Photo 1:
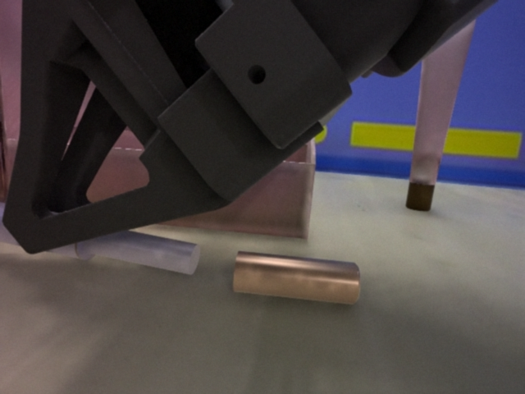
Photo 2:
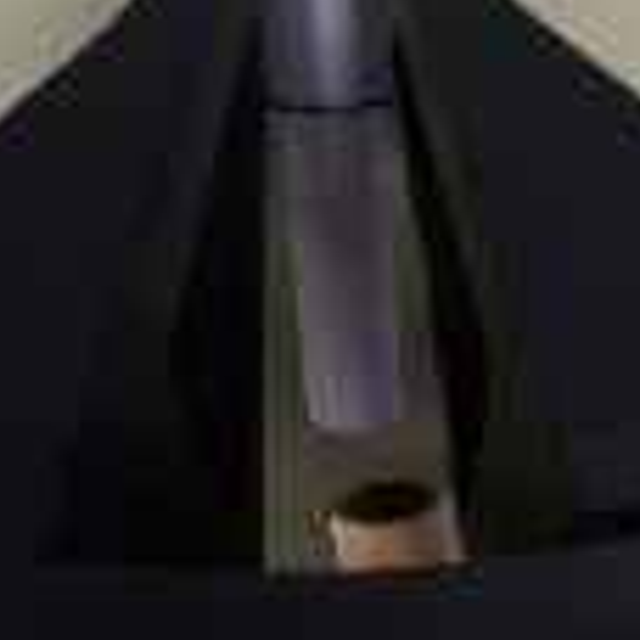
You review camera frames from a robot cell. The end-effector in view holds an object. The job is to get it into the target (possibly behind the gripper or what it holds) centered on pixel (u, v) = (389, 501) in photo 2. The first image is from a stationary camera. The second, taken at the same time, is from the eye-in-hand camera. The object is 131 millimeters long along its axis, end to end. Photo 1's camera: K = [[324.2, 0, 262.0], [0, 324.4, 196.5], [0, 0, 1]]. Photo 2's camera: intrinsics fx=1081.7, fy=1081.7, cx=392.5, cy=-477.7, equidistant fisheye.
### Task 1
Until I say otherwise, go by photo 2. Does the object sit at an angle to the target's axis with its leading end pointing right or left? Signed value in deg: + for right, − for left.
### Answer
-4
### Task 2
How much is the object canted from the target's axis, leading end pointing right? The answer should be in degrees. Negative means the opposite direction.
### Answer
-4
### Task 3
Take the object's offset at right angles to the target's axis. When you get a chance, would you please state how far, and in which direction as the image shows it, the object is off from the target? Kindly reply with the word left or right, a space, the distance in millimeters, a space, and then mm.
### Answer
left 1.9 mm
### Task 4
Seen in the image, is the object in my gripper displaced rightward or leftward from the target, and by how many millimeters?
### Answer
Leftward, 1.9 mm
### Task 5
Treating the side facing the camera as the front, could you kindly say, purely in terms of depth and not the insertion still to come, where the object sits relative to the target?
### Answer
In front of it
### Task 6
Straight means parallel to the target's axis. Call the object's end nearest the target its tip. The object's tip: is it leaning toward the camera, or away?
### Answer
away
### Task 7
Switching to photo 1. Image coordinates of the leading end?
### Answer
[194, 259]
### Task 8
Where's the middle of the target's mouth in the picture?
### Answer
[236, 270]
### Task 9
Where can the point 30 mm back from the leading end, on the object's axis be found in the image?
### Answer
[110, 242]
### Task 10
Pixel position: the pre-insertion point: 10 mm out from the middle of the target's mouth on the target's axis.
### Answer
[207, 267]
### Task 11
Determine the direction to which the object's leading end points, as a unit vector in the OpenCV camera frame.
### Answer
[0.98, 0.17, -0.12]
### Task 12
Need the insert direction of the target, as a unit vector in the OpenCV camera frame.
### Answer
[0.99, 0.09, -0.07]
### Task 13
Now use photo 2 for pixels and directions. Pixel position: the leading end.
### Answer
[355, 413]
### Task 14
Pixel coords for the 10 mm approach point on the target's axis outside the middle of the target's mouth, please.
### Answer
[376, 429]
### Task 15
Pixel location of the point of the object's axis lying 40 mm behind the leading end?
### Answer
[329, 74]
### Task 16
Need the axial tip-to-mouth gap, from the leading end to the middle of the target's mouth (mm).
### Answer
13.8 mm
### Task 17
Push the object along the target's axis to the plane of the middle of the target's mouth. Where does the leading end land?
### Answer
[374, 515]
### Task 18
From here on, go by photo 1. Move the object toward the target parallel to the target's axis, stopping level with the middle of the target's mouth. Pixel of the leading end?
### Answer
[236, 263]
